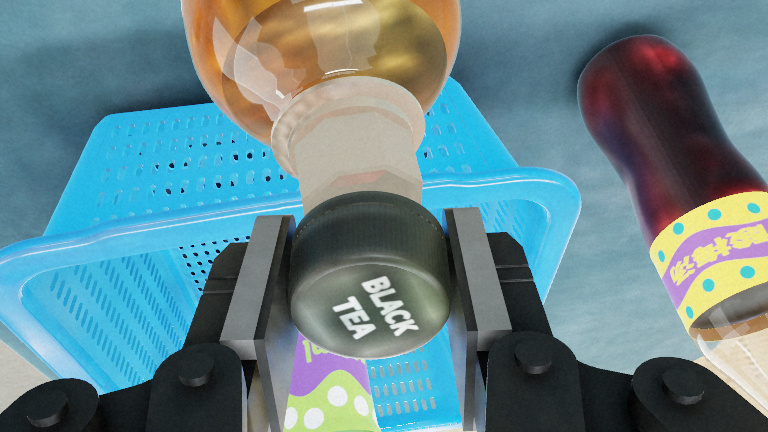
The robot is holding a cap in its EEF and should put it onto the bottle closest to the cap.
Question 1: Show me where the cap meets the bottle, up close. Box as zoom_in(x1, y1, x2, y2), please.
zoom_in(220, 110, 480, 370)
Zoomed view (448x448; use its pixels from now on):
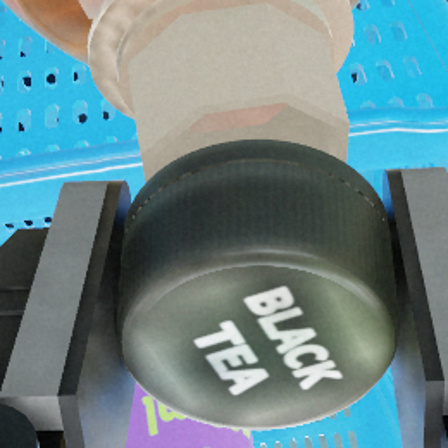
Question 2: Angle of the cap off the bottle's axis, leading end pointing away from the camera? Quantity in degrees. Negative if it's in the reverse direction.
14
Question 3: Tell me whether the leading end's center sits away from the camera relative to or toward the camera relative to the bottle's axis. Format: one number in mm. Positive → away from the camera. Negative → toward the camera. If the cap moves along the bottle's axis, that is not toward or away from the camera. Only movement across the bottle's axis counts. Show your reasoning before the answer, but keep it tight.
Leading end at [257, 239], bottle at [247, 164]
Gap along the axis ≈ 6.0 mm
Pushed straight on, it lands at [248, 196]
Its miss has a component of 31.2 px away from the camera
Scale that way ≈ 5.01 px/mm
Offset = 31.2 / 5.01 = 6.2 mm
=> 6.2
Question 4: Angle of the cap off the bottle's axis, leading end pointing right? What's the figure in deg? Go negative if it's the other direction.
8
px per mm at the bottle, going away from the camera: 5.2
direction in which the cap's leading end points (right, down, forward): [-0.03, -0.67, 0.75]
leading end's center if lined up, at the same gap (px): [257, 208]
